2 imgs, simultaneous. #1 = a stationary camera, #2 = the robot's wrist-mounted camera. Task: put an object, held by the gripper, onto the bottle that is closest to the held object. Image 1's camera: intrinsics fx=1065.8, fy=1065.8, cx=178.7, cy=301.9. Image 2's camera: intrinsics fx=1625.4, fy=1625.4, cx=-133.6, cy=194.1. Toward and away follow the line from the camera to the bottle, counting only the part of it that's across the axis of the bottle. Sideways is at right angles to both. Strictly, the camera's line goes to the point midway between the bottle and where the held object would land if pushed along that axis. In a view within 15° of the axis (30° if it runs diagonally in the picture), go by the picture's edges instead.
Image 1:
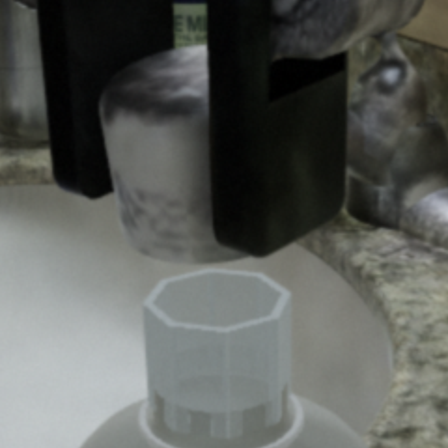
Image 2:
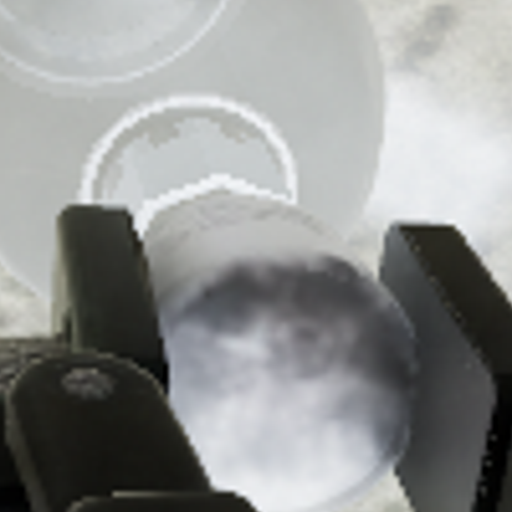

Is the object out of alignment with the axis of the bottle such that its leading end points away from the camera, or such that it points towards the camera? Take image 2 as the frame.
away
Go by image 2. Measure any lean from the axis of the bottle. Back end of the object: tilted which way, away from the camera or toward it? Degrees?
Toward the camera, 8°
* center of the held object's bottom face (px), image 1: (214, 214)
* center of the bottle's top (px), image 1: (217, 297)
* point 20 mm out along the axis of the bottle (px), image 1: (213, 176)
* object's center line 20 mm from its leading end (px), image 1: (198, 89)
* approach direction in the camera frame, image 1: [0.04, 0.89, 0.45]
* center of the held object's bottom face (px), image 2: (237, 323)
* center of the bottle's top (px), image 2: (214, 267)
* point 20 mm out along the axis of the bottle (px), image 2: (244, 348)
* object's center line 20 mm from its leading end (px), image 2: (271, 389)
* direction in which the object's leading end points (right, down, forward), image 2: [0.06, -0.24, 0.97]
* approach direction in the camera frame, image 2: [0.04, -0.38, 0.93]
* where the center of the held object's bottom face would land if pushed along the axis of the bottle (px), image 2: (217, 269)
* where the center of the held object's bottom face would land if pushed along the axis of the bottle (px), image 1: (217, 296)
